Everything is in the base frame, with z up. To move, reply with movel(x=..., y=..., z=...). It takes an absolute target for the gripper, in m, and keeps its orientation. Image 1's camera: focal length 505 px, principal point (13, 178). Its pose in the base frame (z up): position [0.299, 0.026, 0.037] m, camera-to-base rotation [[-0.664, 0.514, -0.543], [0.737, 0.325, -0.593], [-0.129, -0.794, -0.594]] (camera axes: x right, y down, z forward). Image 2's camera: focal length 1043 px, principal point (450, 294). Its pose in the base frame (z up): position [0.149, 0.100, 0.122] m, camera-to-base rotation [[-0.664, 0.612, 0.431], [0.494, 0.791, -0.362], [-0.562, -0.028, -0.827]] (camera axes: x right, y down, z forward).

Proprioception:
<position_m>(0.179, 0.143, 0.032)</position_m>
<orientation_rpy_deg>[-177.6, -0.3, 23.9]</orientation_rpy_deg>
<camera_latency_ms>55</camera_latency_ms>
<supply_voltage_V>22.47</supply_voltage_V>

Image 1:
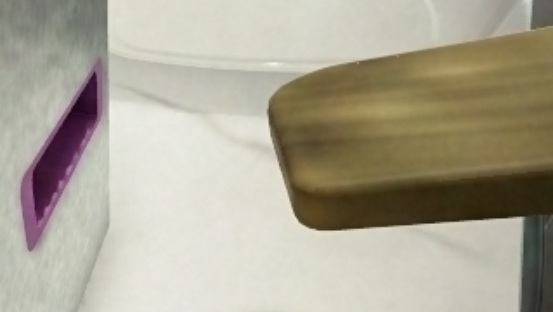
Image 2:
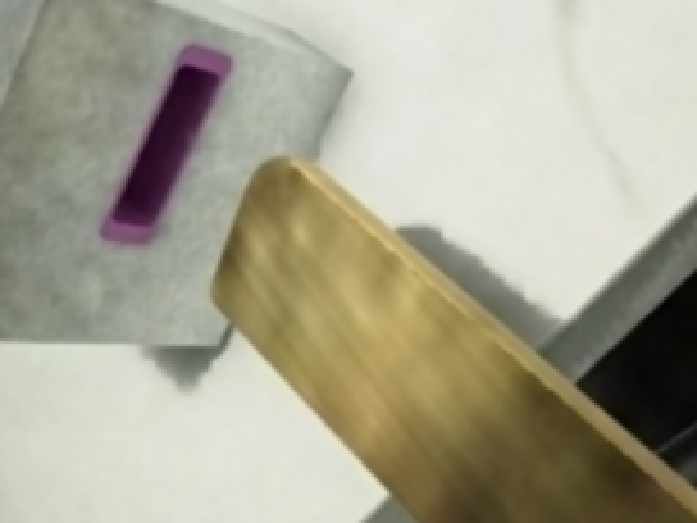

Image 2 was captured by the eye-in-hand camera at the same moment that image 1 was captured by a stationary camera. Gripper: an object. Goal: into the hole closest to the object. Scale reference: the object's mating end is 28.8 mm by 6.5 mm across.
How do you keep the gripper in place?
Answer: movel(x=0.179, y=0.143, z=0.032)
